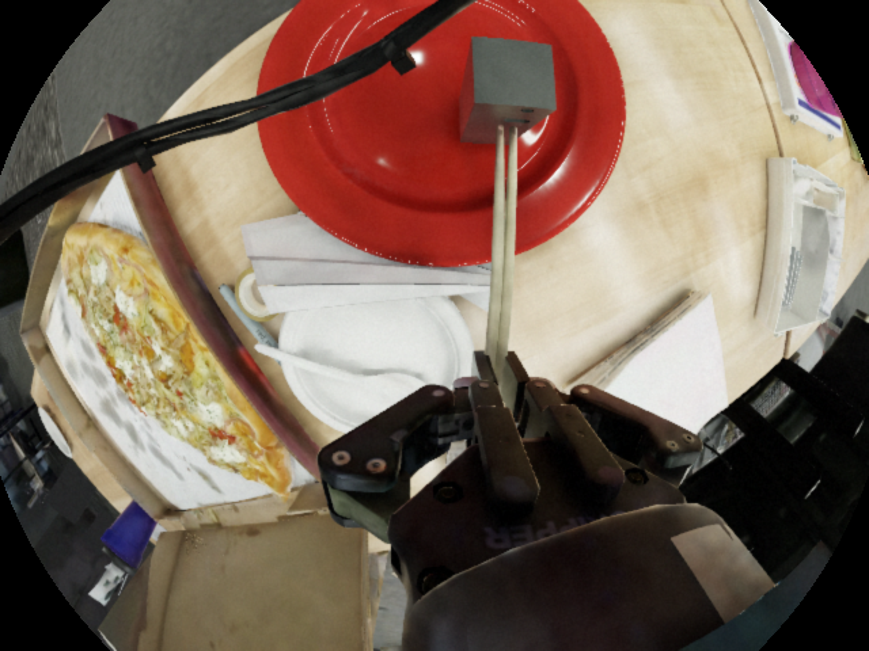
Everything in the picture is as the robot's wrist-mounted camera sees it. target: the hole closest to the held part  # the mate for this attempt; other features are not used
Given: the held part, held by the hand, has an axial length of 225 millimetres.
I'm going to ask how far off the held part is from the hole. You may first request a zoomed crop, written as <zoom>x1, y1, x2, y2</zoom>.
<zoom>410, 80, 550, 220</zoom>
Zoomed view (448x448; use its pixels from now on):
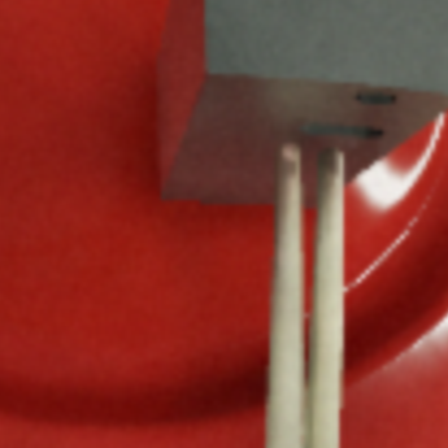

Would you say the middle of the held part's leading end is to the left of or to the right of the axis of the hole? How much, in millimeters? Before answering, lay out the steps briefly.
Leading end at (309, 147), hole at (342, 130)
Gap along the axis ≈ 3.0 mm
Pushed straight in, it lands at (308, 129)
Its miss has a component of 33.8 px to the left
Scale that way ≈ 6.53 px/mm
Offset = 33.8 / 6.53 = 5.2 mm
So: 5.2 mm left

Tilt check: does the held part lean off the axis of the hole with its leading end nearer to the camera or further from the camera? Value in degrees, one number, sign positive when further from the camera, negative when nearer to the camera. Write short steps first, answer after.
If it were straight, the held part would be seen about 76° from end-on
It's seen about 67° from end-on
Its tail end leans 76 - 67 = 9° nearer to the camera, so its leading end points further from the camera
So: +9
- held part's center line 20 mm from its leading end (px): (308, 266)
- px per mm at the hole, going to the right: 6.5
